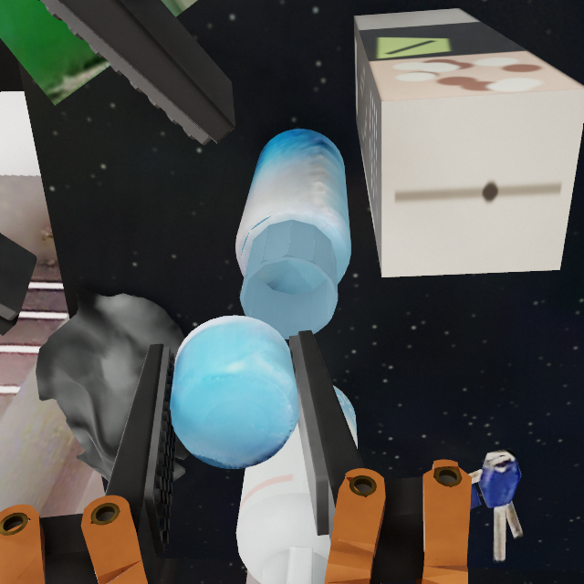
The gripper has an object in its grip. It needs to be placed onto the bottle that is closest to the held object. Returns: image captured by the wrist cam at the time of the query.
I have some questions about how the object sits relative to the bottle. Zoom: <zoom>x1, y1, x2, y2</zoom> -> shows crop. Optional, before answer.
<zoom>80, 180, 400, 500</zoom>
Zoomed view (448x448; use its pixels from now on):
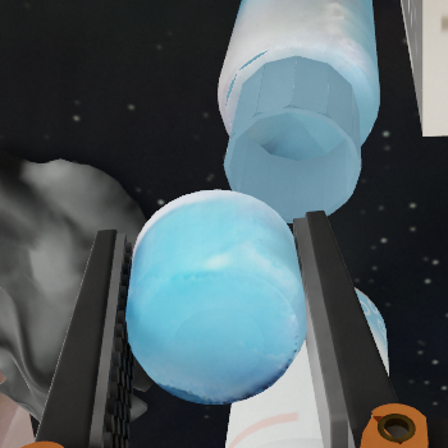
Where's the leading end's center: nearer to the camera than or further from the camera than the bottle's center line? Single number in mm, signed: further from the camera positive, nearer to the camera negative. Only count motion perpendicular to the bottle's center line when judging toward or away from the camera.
19.7
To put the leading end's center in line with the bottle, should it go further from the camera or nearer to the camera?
nearer
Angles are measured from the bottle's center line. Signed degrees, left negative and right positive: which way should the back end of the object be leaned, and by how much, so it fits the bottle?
-7°
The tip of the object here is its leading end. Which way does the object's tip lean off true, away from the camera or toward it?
Away
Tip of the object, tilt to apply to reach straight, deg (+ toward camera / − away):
8°
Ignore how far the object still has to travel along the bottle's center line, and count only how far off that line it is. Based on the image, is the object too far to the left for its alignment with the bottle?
Yes
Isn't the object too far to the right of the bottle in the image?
No
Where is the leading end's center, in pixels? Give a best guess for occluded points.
(216, 263)
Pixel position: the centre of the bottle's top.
(291, 167)
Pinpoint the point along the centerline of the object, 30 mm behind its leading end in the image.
(218, 338)
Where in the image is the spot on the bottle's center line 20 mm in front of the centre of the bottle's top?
(287, 214)
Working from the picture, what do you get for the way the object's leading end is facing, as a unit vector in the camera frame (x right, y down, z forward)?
[-0.10, -0.40, 0.91]
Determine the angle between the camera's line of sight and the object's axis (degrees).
30°
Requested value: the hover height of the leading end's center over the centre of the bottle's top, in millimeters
15.9 mm
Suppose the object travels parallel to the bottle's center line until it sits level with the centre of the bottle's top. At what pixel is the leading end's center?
(223, 225)
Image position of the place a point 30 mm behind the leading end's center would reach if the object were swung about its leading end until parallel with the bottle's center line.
(198, 353)
